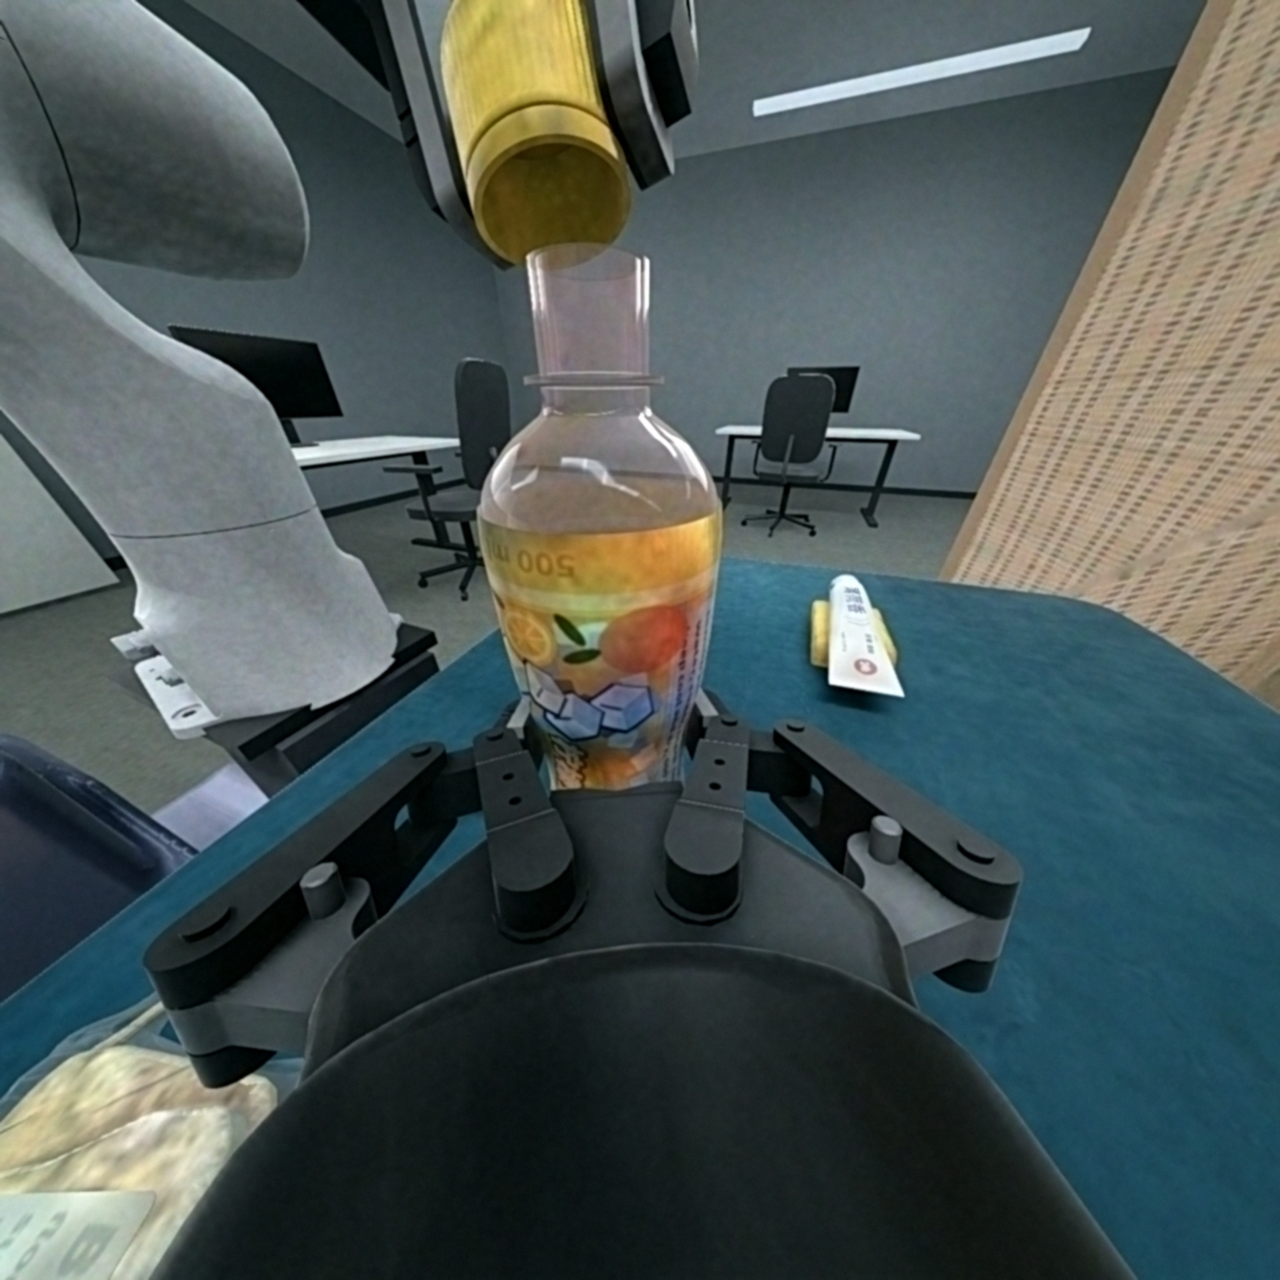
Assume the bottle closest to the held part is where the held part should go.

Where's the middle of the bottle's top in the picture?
(588, 263)
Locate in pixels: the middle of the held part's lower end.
(554, 215)
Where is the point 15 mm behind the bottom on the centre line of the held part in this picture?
(534, 113)
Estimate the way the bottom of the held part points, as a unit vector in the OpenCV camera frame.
[0.19, 0.94, 0.28]
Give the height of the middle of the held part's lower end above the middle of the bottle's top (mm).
7 mm
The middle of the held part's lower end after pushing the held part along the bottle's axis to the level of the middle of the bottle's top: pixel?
(558, 262)
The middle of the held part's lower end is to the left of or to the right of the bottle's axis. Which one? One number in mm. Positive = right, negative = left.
-6
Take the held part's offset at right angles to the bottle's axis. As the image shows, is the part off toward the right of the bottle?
No
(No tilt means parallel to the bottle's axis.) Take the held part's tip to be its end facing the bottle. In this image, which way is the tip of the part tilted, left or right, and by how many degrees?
Right, 9 degrees
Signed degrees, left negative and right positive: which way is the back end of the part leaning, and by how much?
-9°
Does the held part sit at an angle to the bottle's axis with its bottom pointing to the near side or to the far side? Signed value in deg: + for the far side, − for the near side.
-17
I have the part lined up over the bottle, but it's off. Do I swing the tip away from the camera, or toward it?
Away from the camera.
